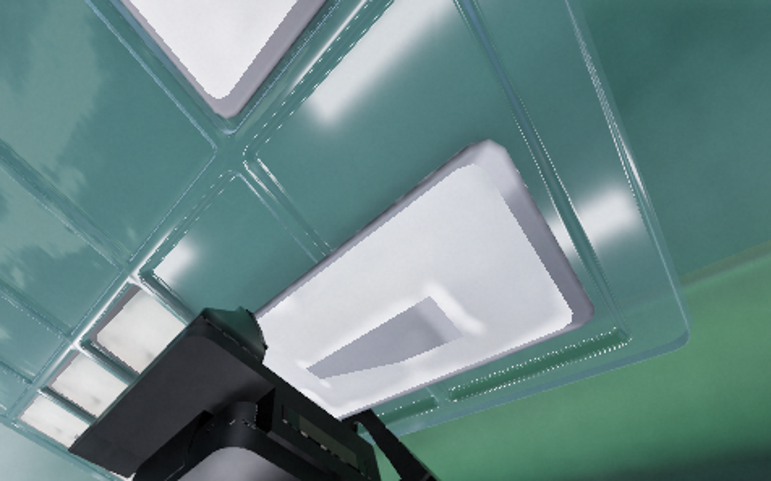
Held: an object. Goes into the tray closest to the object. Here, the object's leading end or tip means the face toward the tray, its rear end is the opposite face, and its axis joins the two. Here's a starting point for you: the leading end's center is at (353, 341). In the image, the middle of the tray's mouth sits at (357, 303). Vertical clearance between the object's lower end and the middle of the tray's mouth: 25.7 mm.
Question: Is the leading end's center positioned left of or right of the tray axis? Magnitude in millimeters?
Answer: Right, 1.3 mm
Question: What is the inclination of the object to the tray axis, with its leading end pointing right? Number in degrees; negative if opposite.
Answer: -2
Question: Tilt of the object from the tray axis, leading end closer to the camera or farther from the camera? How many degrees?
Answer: Closer, 4°
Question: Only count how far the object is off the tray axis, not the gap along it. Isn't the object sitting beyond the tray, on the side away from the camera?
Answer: Yes
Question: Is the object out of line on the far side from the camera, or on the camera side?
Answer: On the far side from the camera, 4.9 mm.
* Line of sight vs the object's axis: 44°
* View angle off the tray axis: 33°
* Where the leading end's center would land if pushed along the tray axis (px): (358, 311)
